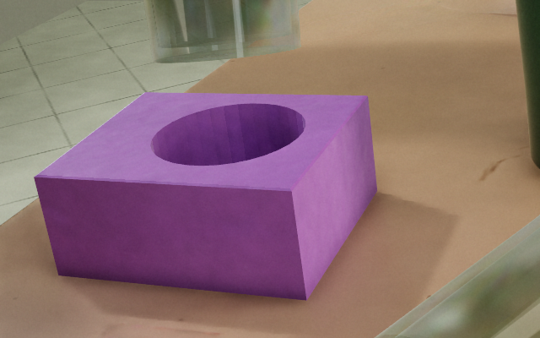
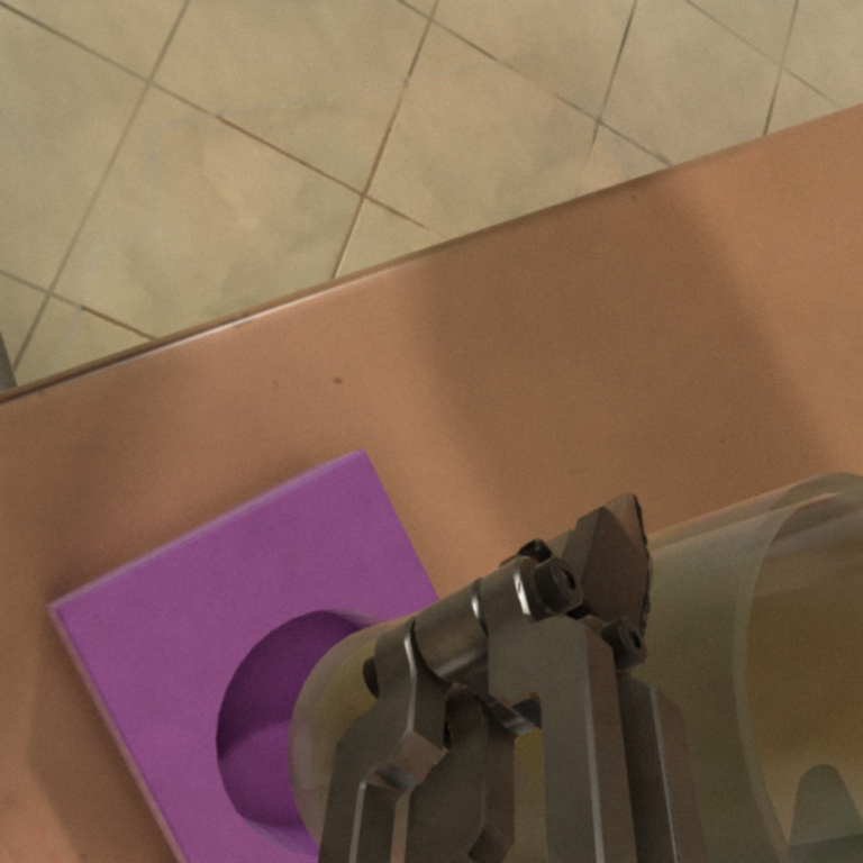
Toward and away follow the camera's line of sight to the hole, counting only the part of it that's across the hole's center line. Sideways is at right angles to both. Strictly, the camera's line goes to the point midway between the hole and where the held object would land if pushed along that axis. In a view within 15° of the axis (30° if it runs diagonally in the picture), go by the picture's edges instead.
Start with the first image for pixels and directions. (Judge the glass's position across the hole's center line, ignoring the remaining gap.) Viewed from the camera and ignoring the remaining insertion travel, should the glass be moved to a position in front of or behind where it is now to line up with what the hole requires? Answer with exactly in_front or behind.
in_front

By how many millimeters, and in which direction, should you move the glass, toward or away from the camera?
2.4 mm toward the camera

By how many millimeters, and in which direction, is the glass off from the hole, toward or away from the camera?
2.4 mm away from the camera

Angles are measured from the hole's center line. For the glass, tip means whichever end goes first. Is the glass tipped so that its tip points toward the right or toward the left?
Its tip points toward the left.

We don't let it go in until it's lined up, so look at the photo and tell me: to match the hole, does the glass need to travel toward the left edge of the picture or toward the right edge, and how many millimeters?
Toward the left edge, 4.8 mm

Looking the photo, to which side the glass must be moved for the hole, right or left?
Left

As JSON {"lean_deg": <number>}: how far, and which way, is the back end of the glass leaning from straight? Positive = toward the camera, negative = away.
{"lean_deg": -13}

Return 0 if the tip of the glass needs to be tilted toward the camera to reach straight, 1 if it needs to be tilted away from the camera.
1
